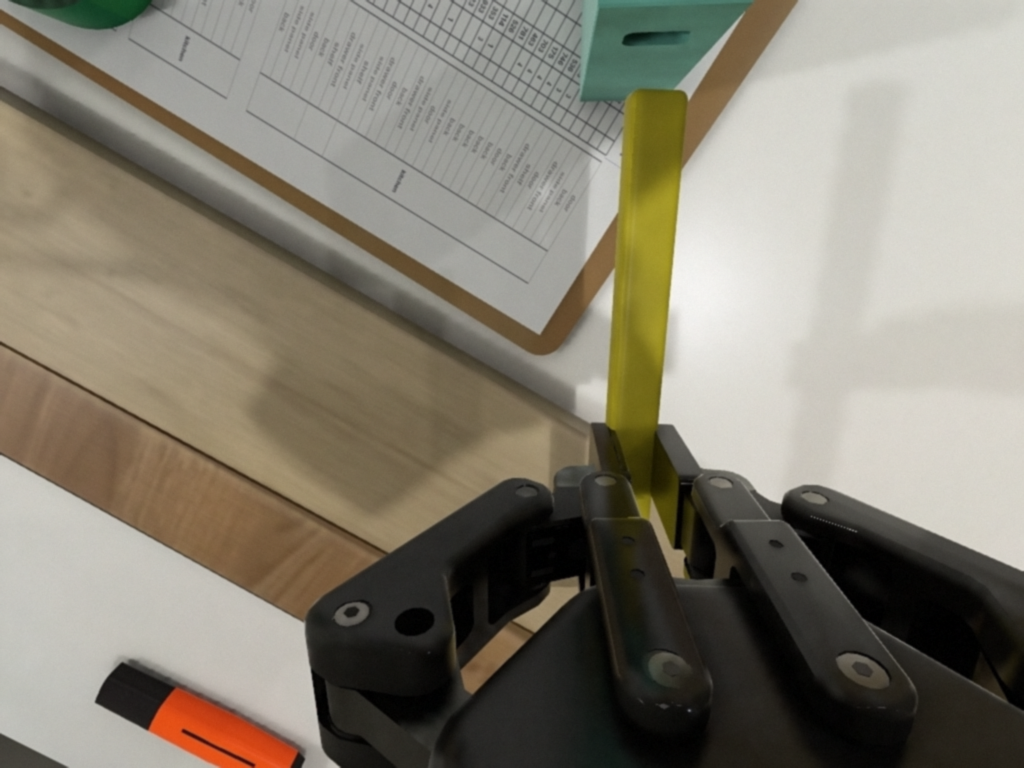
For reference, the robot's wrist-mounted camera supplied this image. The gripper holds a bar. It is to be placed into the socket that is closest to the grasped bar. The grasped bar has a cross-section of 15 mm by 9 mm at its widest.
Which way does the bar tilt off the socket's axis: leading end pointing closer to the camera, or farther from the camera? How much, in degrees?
Farther, 0.5 deg
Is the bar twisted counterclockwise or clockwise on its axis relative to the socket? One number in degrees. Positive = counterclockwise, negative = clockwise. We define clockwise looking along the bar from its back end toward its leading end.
-13.0
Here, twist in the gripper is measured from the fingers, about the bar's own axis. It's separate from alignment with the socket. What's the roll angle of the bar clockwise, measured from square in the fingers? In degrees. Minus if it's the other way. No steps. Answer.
11.5
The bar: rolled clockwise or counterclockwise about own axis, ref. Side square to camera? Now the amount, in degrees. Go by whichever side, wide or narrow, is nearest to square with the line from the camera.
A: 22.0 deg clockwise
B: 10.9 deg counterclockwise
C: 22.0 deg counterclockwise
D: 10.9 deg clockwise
A
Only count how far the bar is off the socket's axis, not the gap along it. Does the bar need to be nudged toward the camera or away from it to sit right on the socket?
Away from it
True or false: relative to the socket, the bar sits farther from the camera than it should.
False
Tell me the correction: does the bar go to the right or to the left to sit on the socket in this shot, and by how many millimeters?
To the left, 0.9 millimeters
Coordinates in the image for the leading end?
(656, 91)
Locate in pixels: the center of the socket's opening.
(656, 38)
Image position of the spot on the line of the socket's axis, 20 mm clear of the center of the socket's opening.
(650, 125)
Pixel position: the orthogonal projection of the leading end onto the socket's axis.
(652, 93)
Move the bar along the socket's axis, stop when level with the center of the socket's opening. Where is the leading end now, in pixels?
(660, 36)
